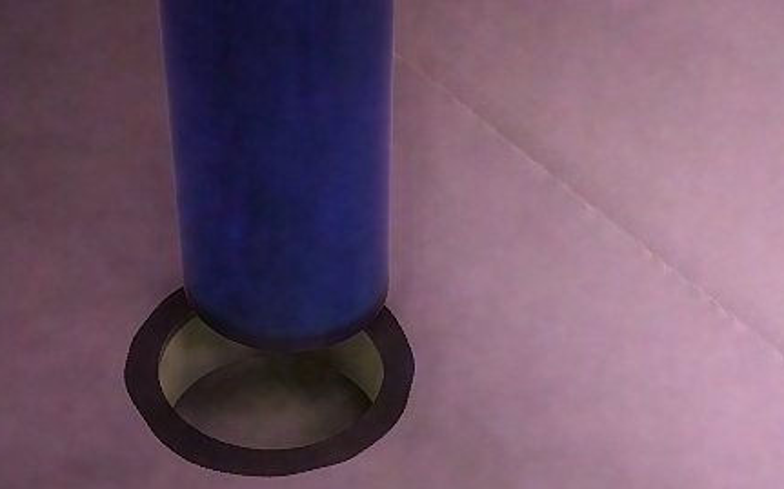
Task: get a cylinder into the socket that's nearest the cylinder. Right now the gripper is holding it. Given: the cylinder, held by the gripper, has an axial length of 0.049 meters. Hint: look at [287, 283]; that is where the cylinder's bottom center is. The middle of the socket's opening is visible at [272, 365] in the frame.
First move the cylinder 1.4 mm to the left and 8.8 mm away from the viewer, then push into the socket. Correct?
Not yet. That move goes the wrong way. Move the cylinder 1.4 mm to the left and 8.8 mm toward the viewer. Then slide it straight in.
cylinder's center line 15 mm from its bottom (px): [281, 138]
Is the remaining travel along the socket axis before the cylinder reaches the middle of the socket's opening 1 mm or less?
yes
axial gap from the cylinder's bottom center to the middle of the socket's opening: 0.2 mm
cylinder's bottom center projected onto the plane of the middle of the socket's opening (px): [287, 285]
